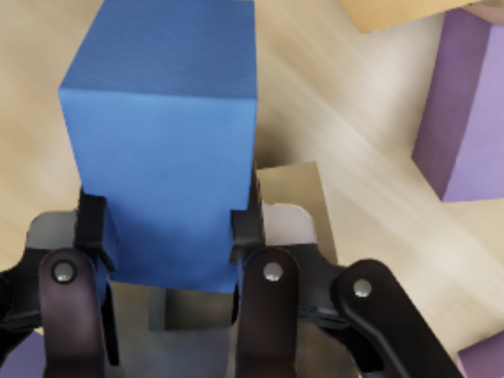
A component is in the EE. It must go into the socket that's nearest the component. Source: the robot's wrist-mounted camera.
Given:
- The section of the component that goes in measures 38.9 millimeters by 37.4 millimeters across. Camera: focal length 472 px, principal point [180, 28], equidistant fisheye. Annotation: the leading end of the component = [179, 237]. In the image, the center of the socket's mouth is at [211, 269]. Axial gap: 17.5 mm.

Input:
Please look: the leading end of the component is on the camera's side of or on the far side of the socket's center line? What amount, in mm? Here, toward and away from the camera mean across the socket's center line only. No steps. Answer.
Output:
Far side, 6.5 mm
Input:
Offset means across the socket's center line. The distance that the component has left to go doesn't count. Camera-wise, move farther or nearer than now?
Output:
Nearer
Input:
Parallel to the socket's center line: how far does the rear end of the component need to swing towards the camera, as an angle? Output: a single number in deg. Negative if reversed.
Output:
1
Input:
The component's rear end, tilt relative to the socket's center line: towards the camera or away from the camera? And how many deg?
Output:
Away, 1°
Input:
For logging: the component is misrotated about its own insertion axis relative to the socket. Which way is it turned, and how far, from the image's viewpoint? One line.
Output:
clockwise 6 degrees
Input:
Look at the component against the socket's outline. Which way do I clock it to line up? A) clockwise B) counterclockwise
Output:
B
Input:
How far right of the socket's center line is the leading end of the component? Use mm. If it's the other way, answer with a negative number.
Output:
-5.9
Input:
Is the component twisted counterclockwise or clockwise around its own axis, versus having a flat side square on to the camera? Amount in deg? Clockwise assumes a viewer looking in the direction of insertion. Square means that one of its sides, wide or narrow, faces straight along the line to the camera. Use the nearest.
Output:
Clockwise, 10°
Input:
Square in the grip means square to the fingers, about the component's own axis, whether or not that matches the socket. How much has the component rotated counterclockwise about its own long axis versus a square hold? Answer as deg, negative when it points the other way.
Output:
-7
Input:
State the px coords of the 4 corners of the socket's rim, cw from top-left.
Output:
[152, 220], [268, 208], [281, 321], [147, 332]
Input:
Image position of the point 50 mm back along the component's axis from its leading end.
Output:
[171, 124]
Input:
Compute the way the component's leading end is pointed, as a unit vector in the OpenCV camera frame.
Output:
[0.04, 0.85, 0.52]
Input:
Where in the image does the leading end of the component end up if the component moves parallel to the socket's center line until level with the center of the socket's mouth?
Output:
[189, 259]
